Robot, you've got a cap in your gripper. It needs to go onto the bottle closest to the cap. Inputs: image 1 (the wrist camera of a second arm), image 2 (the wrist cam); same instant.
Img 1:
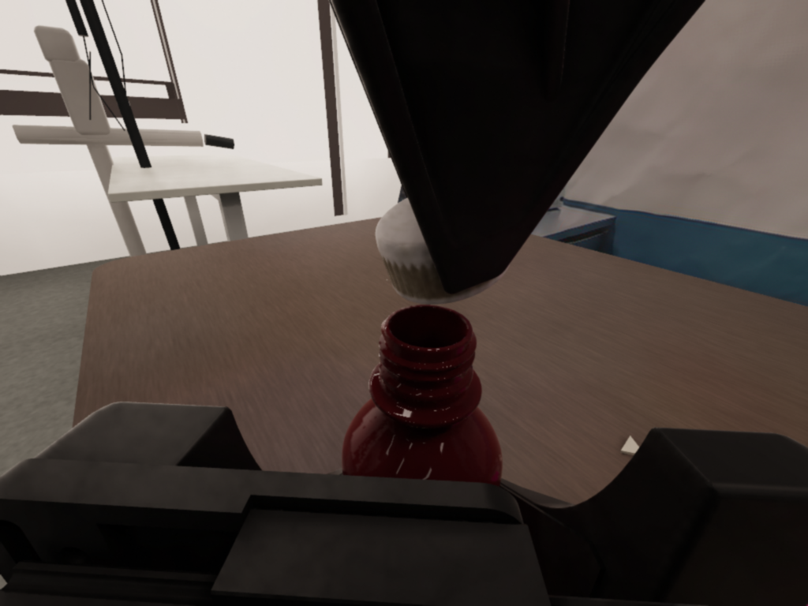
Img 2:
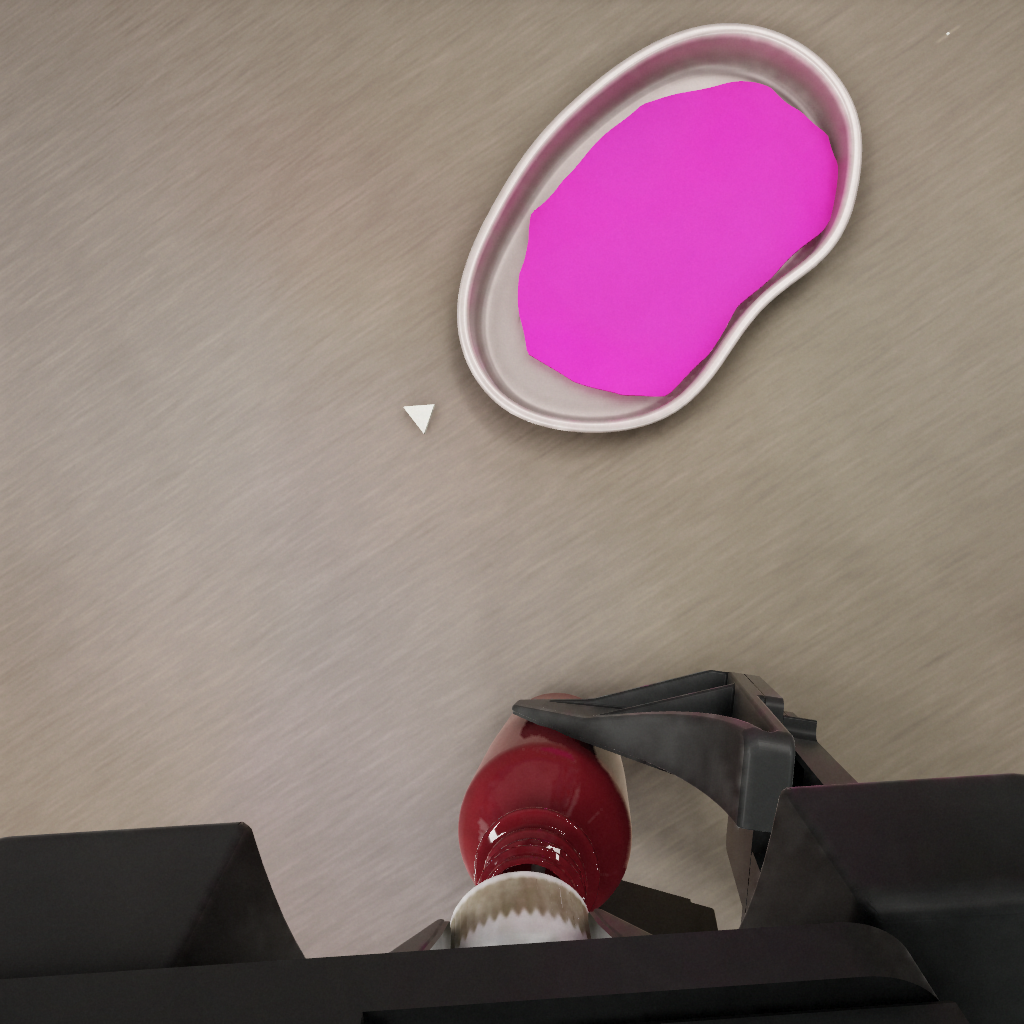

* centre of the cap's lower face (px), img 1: (448, 264)
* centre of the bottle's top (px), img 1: (428, 324)
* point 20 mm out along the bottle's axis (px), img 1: (432, 255)
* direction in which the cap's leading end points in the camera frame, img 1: [0.30, 0.74, 0.60]
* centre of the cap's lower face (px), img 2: (520, 929)
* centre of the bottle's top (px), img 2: (529, 910)
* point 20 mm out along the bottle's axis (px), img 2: (520, 958)
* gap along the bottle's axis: 17.3 mm
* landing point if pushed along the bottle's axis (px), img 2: (527, 891)
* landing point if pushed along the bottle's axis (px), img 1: (444, 323)

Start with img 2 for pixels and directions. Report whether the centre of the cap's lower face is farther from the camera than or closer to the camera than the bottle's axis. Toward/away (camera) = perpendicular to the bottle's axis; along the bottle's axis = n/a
closer

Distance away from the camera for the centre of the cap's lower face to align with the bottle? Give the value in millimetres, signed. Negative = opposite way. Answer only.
+4.3

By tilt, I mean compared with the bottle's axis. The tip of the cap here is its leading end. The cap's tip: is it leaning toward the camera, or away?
toward

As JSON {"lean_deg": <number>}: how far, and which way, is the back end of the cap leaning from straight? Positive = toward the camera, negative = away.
{"lean_deg": -17}

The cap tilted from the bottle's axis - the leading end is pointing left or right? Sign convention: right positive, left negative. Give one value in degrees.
-13

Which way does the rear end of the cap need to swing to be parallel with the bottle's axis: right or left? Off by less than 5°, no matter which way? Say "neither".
left

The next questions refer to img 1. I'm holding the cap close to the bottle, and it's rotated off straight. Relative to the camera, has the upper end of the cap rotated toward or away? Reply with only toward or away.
toward

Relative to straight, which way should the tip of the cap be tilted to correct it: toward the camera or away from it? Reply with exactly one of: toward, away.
toward

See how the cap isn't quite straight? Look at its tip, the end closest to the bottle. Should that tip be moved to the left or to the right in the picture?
Left

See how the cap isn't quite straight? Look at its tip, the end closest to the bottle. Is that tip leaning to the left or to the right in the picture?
Right
